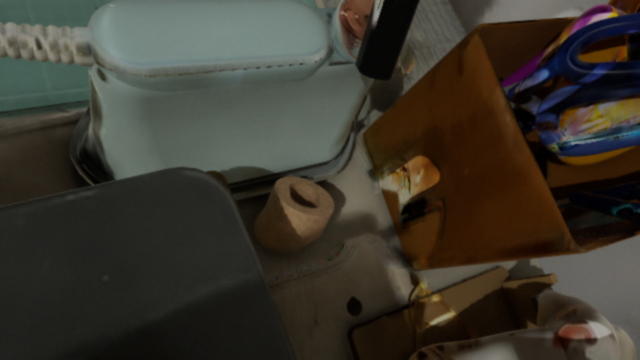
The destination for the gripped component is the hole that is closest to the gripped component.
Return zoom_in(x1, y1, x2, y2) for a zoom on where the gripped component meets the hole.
zoom_in(160, 0, 510, 350)
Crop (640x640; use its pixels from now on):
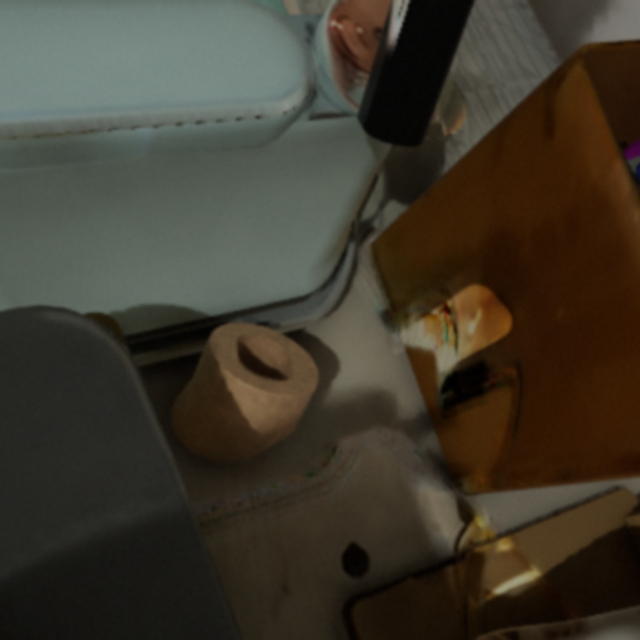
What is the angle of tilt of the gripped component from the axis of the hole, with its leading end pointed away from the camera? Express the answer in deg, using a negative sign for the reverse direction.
5
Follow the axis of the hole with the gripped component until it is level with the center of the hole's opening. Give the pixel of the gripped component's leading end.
(277, 370)
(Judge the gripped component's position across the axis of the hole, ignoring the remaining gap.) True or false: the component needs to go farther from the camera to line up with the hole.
True
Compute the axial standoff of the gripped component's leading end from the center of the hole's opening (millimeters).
80.2
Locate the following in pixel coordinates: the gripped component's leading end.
(388, 132)
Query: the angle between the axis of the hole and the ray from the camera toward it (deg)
59
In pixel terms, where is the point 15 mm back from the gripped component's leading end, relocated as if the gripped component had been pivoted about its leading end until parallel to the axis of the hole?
(415, 76)
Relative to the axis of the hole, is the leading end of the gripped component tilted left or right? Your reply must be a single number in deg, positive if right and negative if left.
7
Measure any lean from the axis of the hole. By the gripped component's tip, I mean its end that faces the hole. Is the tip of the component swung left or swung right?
It's swung right.
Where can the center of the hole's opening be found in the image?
(265, 356)
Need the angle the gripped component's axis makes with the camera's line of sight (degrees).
74
